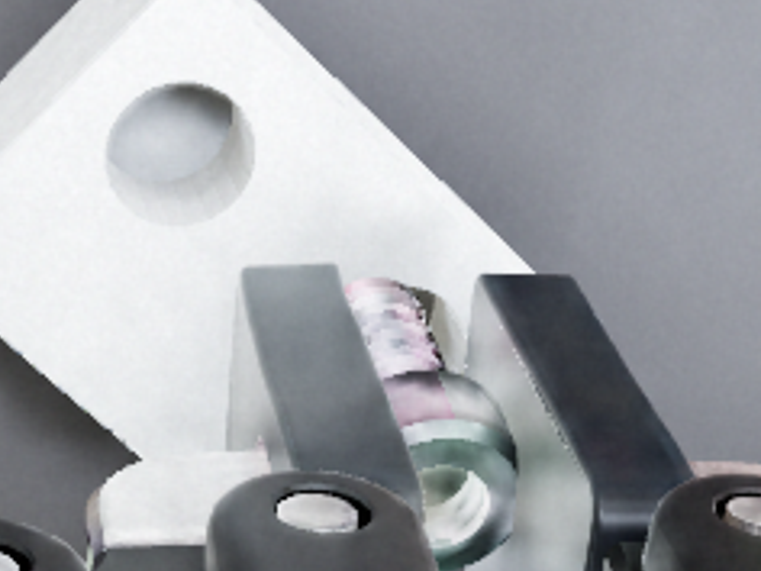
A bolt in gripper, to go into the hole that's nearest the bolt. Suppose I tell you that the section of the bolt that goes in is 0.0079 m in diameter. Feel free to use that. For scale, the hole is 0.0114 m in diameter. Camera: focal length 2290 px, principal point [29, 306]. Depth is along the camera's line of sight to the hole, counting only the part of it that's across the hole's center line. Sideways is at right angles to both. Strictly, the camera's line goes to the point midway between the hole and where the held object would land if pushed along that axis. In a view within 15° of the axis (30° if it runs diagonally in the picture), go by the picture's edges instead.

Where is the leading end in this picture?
[370, 322]
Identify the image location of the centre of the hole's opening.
[395, 353]
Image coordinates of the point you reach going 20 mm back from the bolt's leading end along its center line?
[427, 476]
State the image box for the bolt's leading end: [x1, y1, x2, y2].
[318, 277, 422, 366]
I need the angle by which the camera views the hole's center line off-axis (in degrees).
27 degrees
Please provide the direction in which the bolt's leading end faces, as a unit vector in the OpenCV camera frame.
[-0.06, -0.52, 0.85]
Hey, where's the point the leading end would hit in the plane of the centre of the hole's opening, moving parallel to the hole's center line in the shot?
[355, 295]
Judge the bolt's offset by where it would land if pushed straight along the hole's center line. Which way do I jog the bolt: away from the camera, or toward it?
away
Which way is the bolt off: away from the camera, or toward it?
toward
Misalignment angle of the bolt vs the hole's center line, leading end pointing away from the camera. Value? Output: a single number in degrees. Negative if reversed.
-7
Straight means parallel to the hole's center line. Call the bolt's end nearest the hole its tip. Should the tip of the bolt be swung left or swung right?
It should be swung left.
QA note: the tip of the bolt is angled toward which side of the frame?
Right
